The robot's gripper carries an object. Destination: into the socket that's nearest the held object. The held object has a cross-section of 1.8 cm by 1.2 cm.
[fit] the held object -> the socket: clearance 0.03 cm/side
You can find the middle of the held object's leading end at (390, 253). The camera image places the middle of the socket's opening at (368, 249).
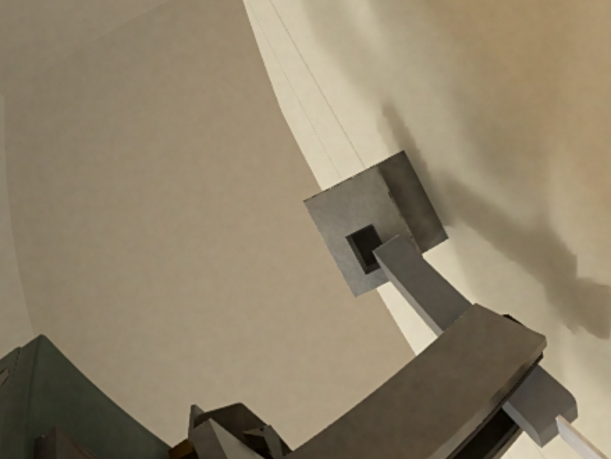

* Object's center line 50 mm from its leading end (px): (456, 324)
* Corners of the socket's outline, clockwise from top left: (345, 236), (372, 223), (392, 262), (365, 275)
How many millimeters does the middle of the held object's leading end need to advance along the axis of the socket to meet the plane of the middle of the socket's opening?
Unclear when looking along the axis: about 0 to 13 mm. A side view would help.
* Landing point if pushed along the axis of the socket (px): (390, 251)
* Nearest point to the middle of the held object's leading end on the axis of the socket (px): (368, 252)
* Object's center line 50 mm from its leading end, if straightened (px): (391, 293)
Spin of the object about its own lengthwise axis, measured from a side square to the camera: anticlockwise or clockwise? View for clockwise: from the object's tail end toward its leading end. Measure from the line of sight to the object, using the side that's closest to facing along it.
Clockwise
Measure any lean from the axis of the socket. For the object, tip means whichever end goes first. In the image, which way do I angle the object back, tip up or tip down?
Tip down
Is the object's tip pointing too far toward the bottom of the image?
No
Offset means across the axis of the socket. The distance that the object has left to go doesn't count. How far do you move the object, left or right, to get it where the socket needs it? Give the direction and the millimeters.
9 mm left
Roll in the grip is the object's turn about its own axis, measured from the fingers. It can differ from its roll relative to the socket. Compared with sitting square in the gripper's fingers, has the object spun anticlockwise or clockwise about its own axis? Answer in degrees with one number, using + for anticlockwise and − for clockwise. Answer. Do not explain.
2
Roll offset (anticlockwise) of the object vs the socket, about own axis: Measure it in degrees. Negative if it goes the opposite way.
1
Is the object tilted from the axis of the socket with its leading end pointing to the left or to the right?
Left
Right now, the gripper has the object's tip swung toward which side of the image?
Left
